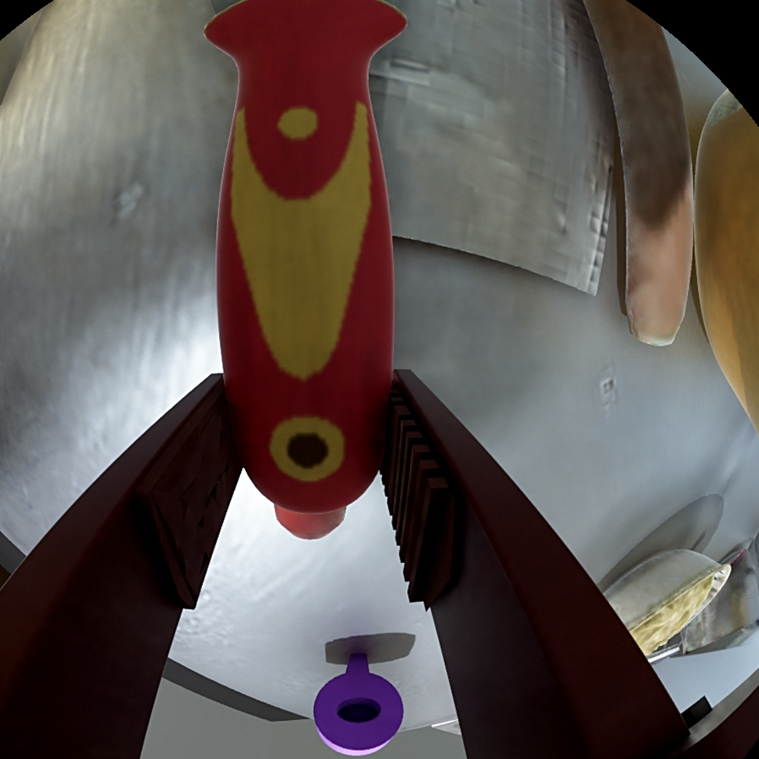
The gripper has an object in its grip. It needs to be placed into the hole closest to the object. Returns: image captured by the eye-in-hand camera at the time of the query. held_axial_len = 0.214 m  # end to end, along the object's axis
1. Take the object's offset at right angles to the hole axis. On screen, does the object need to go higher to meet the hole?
Yes
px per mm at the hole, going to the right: 1.4
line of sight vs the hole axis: 14 degrees
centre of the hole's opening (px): (358,709)
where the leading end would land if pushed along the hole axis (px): (329,722)
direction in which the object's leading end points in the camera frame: [0.01, 0.92, 0.40]
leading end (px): (314,508)
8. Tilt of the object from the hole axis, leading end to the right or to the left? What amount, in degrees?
1 degree right
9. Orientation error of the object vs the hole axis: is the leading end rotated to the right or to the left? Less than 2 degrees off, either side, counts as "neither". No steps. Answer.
neither
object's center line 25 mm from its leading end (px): (308,401)
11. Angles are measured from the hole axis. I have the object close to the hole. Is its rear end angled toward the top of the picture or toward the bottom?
Top
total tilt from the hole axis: 8 degrees
